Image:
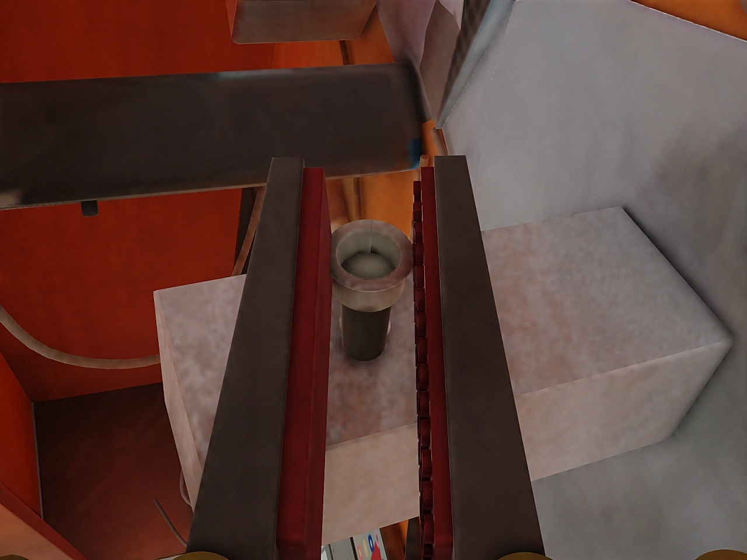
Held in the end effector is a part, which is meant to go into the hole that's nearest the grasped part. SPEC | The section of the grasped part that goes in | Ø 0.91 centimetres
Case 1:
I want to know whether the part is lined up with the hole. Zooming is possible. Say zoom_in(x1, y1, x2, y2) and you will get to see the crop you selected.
zoom_in(230, 200, 500, 470)
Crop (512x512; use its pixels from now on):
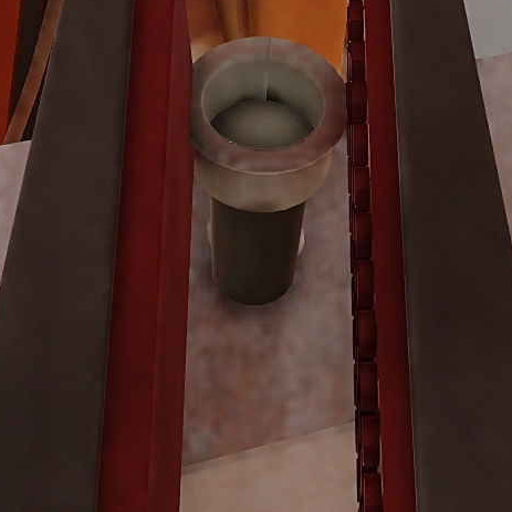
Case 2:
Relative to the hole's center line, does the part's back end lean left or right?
Left
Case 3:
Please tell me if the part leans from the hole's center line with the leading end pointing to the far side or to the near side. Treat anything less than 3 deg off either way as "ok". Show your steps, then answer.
Leading end at [253, 273]
20 mm back along its center line: [260, 151]
If it were straight, that would be at [277, 133]
The difference has a component of 19.7 px to the near side
At about 7.77 px/mm, that's 19.7 / 7.77 = 2.5 mm
Its back end leans asin(2.5 / 20) = 7° that way, so its leading end points to the far side
Answer: Far side
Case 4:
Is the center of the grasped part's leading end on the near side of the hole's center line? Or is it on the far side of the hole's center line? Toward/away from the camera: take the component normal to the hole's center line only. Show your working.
Leading end at [253, 273], hole at [255, 233]
Gap along the axis ≈ 1.6 mm
Pushed straight in, it lands at [251, 284]
Its miss has a component of 50.4 px to the near side
Scale that way ≈ 7.37 px/mm
Offset = 50.4 / 7.37 = 6.8 mm
Answer: Near side
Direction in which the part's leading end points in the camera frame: [-0.04, 0.61, 0.79]
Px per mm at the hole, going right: 9.6
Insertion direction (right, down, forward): [-0.12, 0.70, 0.71]
